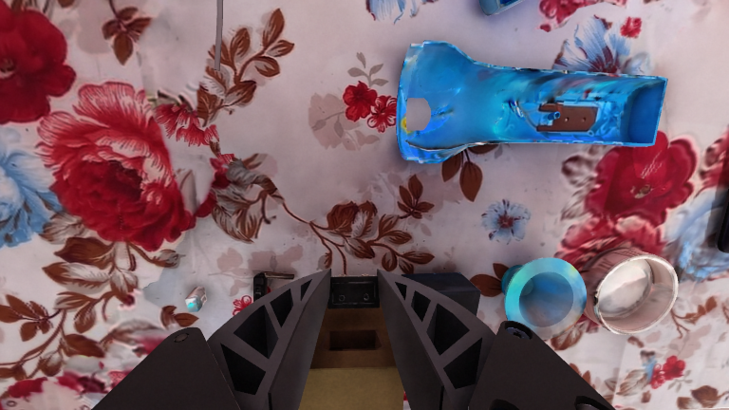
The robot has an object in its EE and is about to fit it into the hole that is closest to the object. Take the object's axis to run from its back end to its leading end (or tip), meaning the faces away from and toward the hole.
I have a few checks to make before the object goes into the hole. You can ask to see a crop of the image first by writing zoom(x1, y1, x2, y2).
zoom(300, 270, 410, 380)
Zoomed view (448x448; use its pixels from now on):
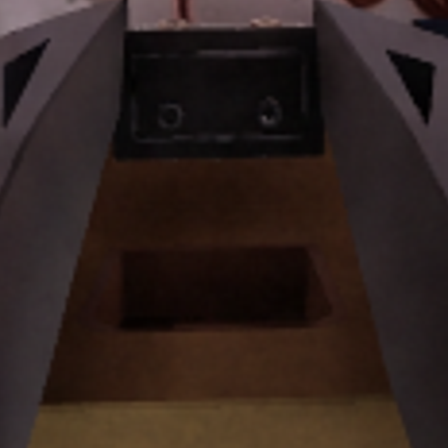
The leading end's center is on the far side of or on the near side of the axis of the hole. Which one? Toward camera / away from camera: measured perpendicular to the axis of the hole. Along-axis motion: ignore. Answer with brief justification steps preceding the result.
Leading end at (219,147), hole at (214,285)
Gap along the axis ≈ 10.1 mm
Pushed straight in, it lands at (219,217)
Its miss has a component of 67.3 px to the far side
Scale that way ≈ 5.95 px/mm
Offset = 67.3 / 5.95 = 11.3 mm
Answer: far side
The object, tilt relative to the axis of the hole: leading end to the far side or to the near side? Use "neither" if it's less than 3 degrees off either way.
near side
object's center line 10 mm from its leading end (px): (219,65)
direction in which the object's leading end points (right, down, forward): [0.01, 0.99, -0.11]
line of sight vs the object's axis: 72 degrees
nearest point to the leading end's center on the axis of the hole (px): (214,208)
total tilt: 17 degrees
